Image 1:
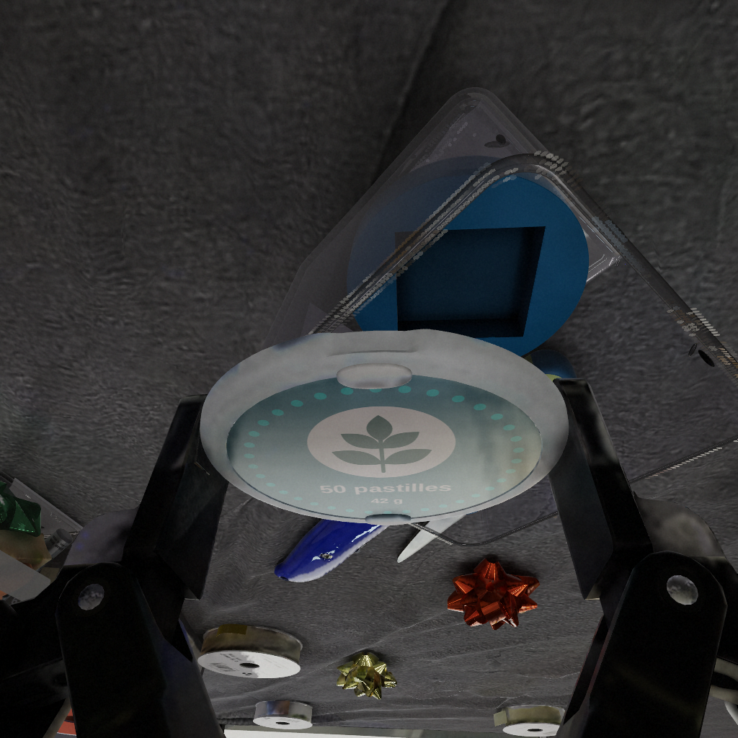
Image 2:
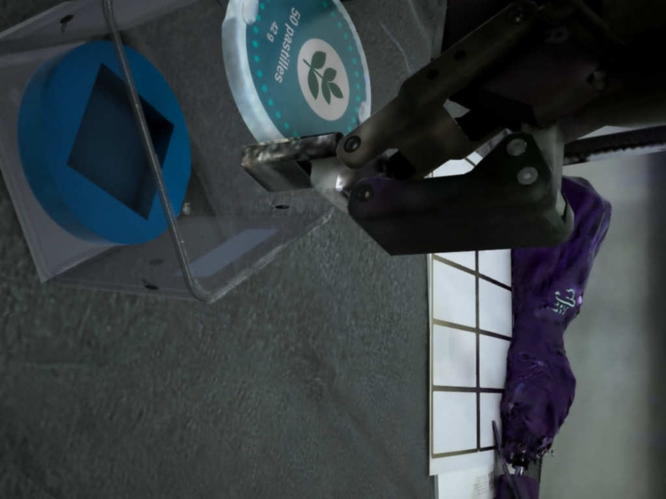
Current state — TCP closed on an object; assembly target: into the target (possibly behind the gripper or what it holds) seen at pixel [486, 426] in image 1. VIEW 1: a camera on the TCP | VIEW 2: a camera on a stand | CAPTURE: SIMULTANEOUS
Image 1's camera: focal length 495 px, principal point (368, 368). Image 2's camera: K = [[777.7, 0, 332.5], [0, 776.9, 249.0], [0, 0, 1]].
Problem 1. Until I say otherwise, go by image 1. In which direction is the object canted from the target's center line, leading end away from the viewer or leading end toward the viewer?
Toward
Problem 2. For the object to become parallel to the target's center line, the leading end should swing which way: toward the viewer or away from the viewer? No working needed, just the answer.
Away
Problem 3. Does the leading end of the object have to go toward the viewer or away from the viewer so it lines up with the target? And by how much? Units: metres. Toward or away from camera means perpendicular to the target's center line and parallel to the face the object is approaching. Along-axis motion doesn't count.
0.012 m away
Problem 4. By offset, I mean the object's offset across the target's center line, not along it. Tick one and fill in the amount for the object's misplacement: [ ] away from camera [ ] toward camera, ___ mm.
Toward camera, 12 mm
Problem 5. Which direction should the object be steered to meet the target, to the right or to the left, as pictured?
It should be steered to the right.
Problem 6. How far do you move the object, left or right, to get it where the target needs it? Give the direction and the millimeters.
24 mm right
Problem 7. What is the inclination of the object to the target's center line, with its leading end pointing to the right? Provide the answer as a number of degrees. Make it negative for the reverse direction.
0
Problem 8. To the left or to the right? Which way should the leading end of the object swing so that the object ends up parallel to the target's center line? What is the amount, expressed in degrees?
0 degrees
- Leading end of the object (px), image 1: (382, 442)
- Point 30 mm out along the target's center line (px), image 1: (505, 540)
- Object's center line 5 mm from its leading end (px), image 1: (382, 462)
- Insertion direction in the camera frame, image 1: [0.04, -0.70, 0.71]
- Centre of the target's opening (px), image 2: (242, 118)
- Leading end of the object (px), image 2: (299, 70)
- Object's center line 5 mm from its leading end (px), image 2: (310, 67)
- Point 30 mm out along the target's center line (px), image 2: (317, 104)
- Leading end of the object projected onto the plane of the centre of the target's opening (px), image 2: (271, 76)
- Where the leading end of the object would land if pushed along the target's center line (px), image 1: (383, 401)
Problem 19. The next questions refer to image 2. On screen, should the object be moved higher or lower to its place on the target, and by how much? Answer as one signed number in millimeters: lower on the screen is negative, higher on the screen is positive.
-12 mm
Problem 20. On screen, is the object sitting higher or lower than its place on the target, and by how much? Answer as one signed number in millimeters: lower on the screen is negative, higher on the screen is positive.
+12 mm
